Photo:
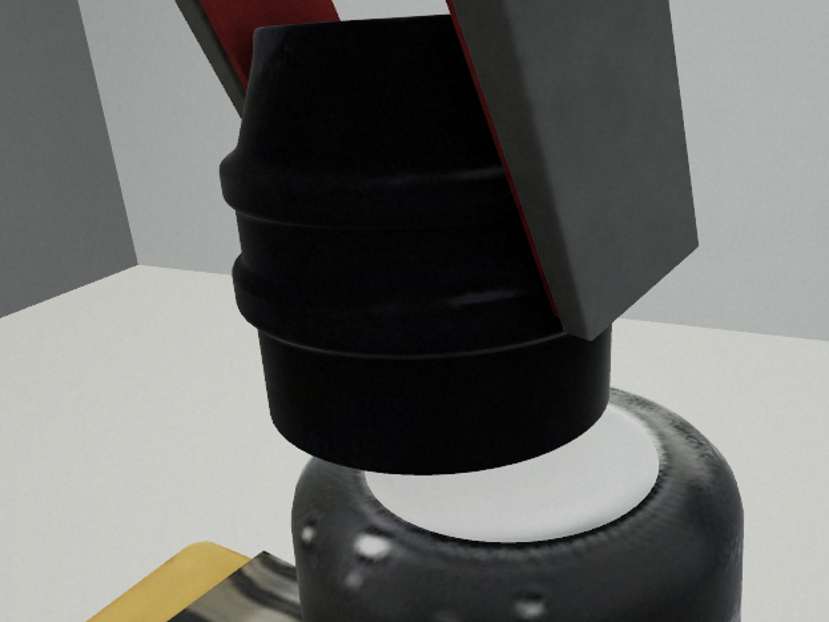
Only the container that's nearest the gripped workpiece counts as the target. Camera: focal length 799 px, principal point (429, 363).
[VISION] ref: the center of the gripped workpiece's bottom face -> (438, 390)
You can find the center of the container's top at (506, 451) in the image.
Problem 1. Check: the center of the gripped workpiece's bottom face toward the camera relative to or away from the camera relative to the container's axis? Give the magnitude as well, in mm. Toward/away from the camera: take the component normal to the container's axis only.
6.5 mm away
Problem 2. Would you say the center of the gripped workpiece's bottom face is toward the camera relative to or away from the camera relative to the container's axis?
Away
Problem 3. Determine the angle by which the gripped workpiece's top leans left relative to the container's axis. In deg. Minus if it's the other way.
-1
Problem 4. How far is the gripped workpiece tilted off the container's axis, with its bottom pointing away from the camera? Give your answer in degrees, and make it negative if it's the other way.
-1
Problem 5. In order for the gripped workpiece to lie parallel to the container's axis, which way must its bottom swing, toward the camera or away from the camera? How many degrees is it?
1 degree away
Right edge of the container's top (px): (698, 442)
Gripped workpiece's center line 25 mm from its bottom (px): (430, 253)
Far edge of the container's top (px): (496, 372)
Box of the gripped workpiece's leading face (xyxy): [269, 331, 608, 477]
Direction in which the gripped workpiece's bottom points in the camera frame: [0.06, 0.92, 0.39]
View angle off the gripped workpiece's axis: 65 degrees
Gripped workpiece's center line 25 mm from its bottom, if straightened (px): (428, 254)
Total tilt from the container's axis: 1 degree
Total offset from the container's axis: 13.1 mm
